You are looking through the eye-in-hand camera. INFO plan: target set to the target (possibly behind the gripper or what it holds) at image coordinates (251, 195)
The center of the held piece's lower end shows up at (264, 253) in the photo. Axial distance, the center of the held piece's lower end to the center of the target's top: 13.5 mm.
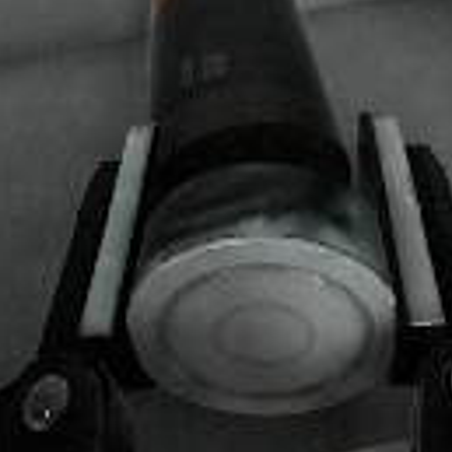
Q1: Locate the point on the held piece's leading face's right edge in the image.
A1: (386, 246)
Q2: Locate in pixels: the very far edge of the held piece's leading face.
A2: (273, 328)
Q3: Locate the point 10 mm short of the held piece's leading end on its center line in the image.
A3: (263, 316)
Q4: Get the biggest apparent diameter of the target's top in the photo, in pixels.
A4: 210 px
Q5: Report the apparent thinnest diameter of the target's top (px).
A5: 127 px
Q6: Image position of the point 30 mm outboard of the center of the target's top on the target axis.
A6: (279, 385)
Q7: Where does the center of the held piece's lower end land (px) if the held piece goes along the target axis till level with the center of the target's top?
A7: (253, 180)
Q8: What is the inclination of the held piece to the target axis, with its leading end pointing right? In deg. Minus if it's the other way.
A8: 8.7
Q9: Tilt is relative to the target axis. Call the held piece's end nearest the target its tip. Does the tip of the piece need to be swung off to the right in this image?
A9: No.
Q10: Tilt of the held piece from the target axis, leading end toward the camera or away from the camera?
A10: away
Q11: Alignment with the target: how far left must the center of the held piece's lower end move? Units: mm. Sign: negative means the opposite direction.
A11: 0.8
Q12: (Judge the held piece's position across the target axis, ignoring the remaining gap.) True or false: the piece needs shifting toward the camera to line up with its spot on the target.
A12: False
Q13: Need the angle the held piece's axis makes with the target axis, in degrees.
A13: 11.8°
